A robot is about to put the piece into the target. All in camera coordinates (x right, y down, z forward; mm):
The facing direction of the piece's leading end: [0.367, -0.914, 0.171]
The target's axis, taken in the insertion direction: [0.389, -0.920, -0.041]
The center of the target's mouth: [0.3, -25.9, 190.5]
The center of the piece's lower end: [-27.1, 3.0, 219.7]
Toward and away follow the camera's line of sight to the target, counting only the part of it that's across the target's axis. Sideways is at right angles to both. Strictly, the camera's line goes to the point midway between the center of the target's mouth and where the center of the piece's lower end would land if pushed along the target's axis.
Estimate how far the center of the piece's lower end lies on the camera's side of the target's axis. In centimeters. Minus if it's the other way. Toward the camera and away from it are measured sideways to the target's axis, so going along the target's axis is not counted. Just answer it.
-2.88
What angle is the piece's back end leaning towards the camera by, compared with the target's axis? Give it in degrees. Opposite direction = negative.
12
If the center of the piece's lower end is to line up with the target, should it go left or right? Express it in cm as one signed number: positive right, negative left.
1.17
